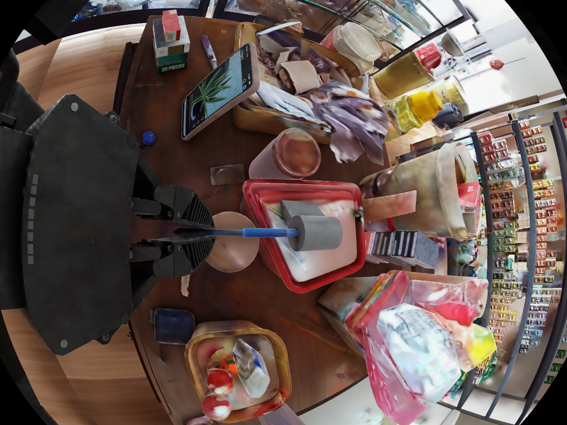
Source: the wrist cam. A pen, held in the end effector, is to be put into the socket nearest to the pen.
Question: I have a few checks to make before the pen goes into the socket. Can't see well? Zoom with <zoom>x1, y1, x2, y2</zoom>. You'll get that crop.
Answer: <zoom>230, 180, 330, 280</zoom>
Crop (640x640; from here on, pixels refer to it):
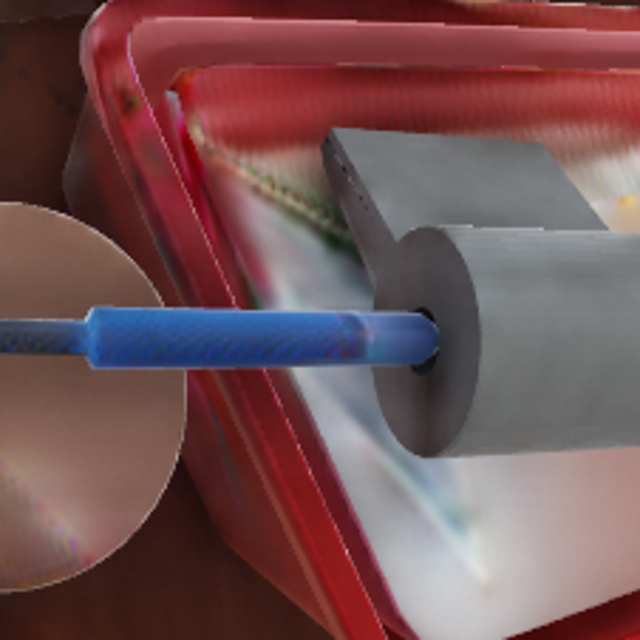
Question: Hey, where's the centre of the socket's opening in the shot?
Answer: (421, 341)
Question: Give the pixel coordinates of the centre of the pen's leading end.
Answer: (431, 338)
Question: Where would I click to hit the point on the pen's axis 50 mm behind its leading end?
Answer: (116, 338)
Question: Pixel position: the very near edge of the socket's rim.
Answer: (438, 341)
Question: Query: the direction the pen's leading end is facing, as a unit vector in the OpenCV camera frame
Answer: [0.91, 0.04, 0.41]
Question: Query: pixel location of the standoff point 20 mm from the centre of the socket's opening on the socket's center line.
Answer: (304, 341)
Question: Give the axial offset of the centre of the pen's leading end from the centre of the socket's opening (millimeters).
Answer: 0.4 mm
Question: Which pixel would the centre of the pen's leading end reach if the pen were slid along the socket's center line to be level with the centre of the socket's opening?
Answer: (434, 338)
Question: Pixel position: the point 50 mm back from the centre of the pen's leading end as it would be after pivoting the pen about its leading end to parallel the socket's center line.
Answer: (117, 337)
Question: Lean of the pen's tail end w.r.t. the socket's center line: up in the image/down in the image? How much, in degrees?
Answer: 0°
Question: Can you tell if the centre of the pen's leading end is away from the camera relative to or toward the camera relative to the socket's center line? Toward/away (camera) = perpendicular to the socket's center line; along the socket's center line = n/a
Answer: Toward
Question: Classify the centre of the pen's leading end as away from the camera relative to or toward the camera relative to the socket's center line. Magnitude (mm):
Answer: Toward, 4.0 mm
